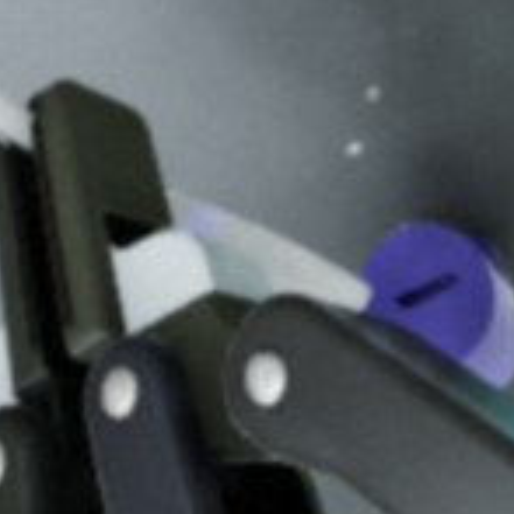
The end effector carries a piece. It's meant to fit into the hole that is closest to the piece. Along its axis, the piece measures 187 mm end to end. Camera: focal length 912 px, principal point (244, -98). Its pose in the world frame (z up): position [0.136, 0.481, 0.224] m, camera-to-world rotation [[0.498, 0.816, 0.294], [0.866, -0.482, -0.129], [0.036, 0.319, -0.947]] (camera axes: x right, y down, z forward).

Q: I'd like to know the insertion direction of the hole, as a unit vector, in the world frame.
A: [0.87, 0.00, -0.49]
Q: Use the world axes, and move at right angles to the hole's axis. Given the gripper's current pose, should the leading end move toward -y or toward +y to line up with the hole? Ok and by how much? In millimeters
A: 12.6 mm +y
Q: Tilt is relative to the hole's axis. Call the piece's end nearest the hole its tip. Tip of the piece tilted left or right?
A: Right
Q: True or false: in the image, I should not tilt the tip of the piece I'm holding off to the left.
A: False
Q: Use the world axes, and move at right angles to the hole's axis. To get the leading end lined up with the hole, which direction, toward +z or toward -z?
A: -z
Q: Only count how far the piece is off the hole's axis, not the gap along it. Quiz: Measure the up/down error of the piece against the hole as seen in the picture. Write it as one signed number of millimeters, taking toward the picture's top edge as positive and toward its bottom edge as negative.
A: -7.2 mm
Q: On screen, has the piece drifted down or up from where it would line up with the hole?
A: Down
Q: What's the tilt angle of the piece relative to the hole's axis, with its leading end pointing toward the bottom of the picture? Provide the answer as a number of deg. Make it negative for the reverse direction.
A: 5
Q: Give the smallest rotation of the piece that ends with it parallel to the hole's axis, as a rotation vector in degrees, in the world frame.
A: [-4, 8, -7]
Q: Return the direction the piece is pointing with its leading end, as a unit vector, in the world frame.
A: [0.92, 0.14, -0.36]
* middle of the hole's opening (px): (423, 293)
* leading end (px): (349, 312)
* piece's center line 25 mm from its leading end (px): (284, 271)
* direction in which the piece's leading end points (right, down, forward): [0.57, 0.57, 0.59]
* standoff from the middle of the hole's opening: 19.4 mm
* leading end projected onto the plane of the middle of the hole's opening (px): (379, 332)
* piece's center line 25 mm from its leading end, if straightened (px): (305, 280)
